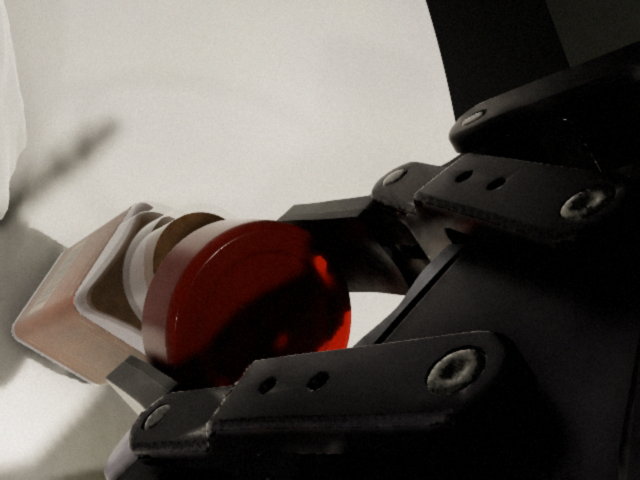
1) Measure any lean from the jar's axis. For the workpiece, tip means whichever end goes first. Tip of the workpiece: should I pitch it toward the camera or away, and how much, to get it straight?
Toward, 8.4°
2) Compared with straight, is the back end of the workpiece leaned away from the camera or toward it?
Toward the camera
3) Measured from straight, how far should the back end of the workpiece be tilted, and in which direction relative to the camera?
8.4°, away from the camera
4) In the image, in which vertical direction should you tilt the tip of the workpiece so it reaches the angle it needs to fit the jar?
Down
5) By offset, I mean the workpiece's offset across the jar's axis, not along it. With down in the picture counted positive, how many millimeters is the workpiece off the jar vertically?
14.0 mm
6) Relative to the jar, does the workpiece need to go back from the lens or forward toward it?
Back from the lens, 18.1 mm.
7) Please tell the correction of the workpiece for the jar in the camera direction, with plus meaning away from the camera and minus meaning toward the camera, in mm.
+18.1 mm
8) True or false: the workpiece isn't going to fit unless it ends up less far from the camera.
False
